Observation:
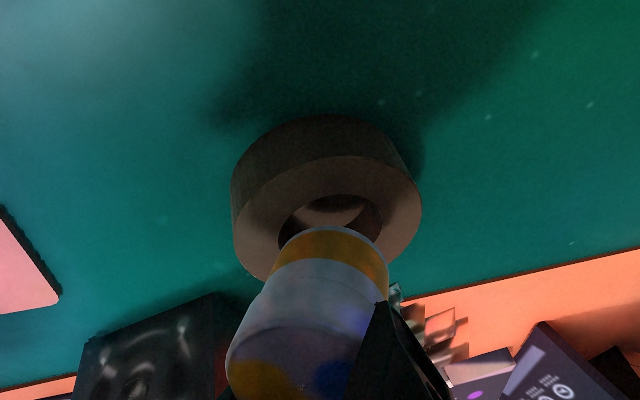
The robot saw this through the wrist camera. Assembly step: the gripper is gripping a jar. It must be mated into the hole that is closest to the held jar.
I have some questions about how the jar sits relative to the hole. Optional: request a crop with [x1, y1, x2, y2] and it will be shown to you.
[220, 40, 580, 400]
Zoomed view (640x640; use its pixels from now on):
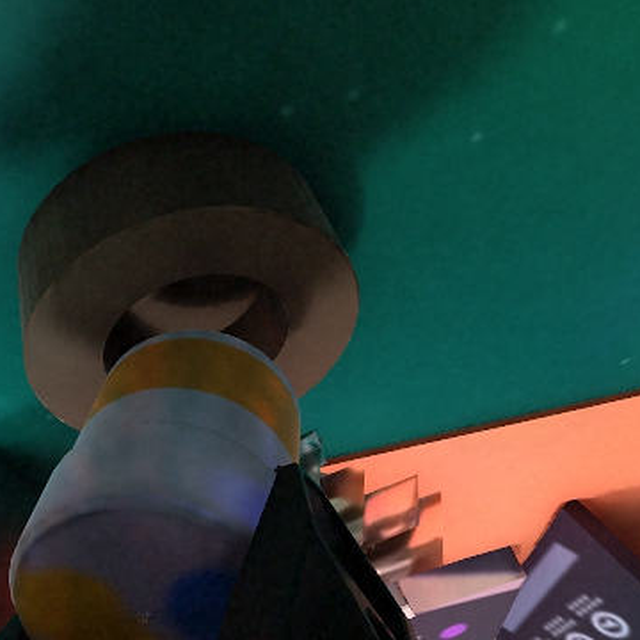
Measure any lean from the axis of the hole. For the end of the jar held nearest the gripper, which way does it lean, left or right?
left
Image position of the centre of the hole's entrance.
(197, 345)
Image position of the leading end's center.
(199, 412)
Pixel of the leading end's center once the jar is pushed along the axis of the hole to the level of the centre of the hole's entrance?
(180, 343)
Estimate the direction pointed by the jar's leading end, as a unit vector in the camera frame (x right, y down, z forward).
[0.18, -0.44, 0.88]
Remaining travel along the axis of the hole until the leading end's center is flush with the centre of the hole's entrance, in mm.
14.8 mm
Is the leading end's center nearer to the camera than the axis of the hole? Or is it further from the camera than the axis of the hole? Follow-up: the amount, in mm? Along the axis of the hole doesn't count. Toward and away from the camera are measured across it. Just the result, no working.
Nearer, 1.8 mm
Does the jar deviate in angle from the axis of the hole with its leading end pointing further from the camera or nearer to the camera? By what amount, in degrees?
Further, 22°
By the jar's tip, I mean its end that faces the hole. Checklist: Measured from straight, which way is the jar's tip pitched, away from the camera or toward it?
The tip is pitched 22° away from the camera.
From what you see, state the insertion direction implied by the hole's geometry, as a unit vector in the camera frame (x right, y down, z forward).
[-0.20, -0.67, 0.71]
